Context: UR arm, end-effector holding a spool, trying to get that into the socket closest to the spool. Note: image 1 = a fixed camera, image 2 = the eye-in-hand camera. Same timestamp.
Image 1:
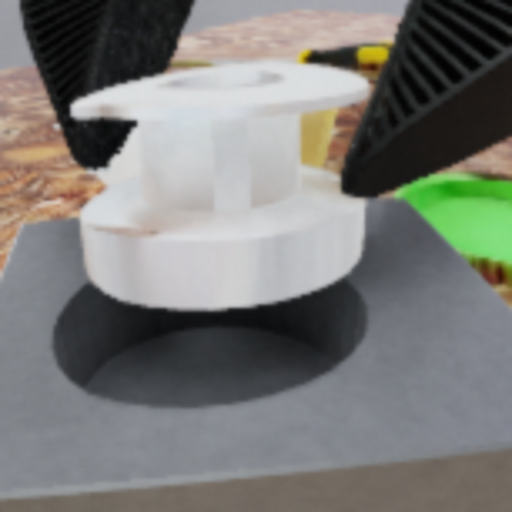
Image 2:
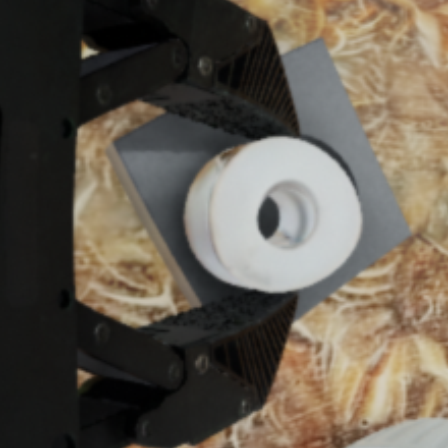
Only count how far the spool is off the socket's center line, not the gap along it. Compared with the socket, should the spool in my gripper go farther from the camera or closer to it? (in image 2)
It should go farther from the camera.
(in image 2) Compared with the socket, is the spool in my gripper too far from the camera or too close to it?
It's too close to the camera.
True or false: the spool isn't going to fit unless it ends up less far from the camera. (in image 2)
False
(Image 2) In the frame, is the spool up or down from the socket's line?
It's down from the line in the frame.
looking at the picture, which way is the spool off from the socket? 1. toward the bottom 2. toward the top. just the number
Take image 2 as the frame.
1
